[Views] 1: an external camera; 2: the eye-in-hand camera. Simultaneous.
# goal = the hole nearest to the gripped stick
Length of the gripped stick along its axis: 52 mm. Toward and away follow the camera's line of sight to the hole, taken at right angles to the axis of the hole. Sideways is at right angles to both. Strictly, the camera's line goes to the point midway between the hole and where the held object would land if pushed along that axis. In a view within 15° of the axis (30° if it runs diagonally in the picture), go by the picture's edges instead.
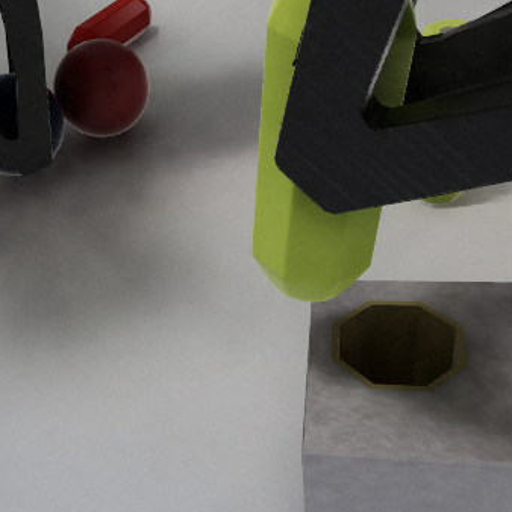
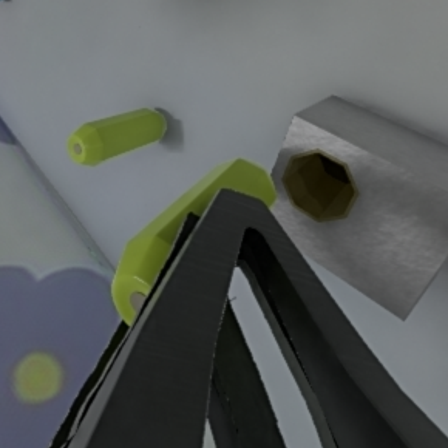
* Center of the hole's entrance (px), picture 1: x=397, y=342
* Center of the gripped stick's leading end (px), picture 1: x=307, y=276
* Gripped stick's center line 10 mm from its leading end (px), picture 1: x=313, y=229
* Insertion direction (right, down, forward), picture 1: [0.15, 0.79, 0.59]
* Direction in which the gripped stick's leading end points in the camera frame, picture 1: [0.03, 0.77, 0.64]
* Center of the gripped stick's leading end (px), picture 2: x=251, y=180
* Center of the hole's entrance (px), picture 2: x=317, y=186
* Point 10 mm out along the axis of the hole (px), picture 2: x=305, y=198
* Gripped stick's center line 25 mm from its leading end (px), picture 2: x=211, y=226
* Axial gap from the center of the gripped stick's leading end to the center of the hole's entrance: 15.5 mm
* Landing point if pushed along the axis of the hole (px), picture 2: x=274, y=164
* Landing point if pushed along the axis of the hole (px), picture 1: x=309, y=344
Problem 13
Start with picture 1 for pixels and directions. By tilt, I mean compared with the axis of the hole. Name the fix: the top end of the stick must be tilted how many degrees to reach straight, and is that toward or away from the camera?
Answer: 2 degrees away from the camera
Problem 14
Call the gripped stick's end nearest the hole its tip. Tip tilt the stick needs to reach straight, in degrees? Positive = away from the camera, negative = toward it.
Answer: -2°
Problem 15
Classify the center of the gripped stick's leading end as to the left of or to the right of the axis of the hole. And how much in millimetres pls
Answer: Left, 15.0 mm
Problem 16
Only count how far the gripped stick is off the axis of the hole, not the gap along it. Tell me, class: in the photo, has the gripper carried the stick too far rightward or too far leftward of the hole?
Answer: It has carried it too far leftward.
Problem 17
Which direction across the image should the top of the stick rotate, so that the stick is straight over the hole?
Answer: Left
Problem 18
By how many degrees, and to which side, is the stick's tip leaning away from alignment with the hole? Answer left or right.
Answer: 7 degrees, left
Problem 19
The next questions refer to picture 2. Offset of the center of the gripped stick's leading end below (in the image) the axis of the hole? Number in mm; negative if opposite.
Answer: -13.5
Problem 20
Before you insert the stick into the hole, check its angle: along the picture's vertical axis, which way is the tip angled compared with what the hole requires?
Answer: Up
